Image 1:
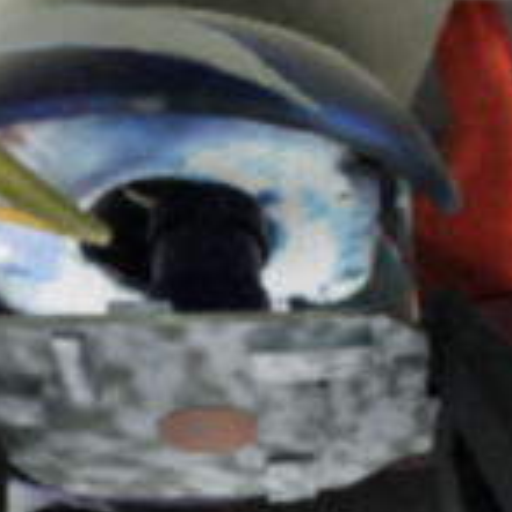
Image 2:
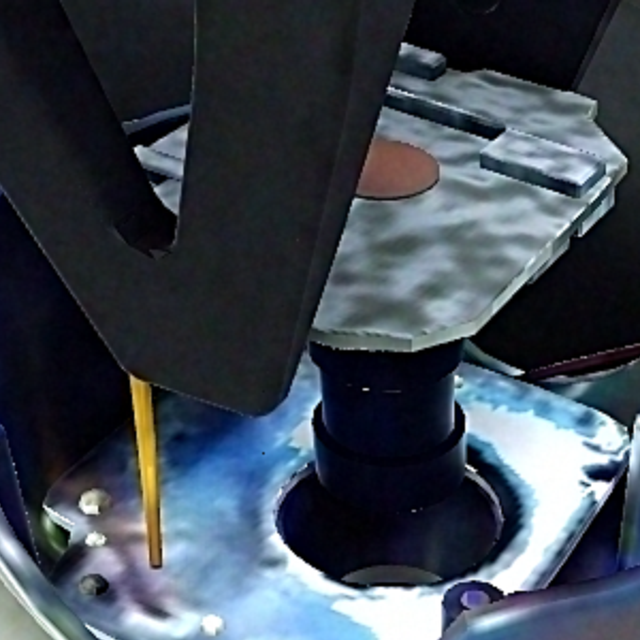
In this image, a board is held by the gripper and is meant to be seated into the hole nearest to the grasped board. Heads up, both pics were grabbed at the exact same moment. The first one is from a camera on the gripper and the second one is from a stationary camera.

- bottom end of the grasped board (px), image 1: (207, 221)
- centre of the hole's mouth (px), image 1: (166, 239)
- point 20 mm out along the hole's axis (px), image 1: (162, 353)
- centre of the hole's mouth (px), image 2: (390, 511)
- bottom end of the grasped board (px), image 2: (391, 469)
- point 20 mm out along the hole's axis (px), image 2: (386, 343)
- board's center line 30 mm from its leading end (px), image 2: (380, 204)
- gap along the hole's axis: 0.3 mm
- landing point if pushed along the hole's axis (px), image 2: (391, 471)
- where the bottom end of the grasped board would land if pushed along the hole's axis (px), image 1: (207, 220)

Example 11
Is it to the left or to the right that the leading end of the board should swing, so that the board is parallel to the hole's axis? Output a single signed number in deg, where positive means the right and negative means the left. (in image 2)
-1

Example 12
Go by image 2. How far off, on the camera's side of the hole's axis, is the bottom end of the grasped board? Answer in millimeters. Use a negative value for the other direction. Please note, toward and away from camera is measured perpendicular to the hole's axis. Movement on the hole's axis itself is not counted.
-7.0

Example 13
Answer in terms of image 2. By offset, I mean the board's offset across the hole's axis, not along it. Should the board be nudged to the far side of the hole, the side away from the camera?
No

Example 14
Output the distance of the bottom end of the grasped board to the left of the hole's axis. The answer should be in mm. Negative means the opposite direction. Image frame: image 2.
-0.2
